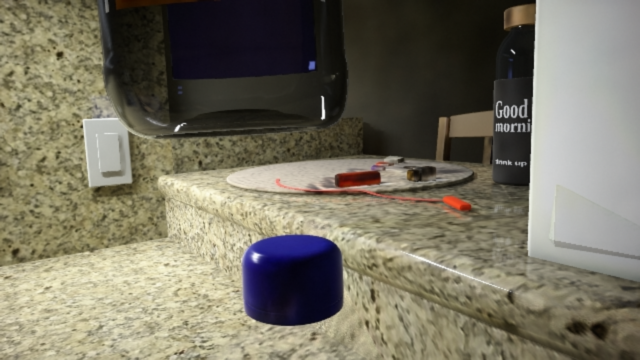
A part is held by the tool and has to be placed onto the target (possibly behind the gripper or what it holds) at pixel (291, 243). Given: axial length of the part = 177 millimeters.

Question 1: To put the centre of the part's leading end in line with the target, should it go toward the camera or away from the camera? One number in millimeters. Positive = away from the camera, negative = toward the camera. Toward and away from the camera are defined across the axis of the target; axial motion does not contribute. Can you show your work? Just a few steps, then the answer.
Leading end at [240, 133], target at [291, 243]
Gap along the axis ≈ 33.9 mm
Pushed straight on, it lands at [246, 251]
Its miss has a component of 5.2 px toward the camera
Scale that way ≈ 0.92 px/mm
Offset = 5.2 / 0.92 = 5.7 mm
Answer: 5.7
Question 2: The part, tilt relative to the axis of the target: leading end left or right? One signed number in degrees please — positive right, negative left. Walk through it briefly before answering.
Leading end at [240, 133]
20 mm back along its center line: [235, 61]
If it were straight, that would be at [236, 60]
The difference has a component of 1.9 px left
At about 3.68 px/mm, that's 1.9 / 3.68 = 0.5 mm
Its top leans asin(0.5 / 20) = 1° that way, so its leading end points right
Answer: 1
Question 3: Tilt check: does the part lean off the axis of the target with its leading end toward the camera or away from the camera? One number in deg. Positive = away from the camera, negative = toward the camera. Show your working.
If it were straight, the part would be seen about 88° from end-on
It's seen about 92° from end-on
Its top leans 92 - 88 = 4° away from the camera, so its leading end points toward the camera
Answer: -4
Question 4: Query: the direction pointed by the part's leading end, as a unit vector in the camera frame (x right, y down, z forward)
[0.06, 1.00, 0.07]
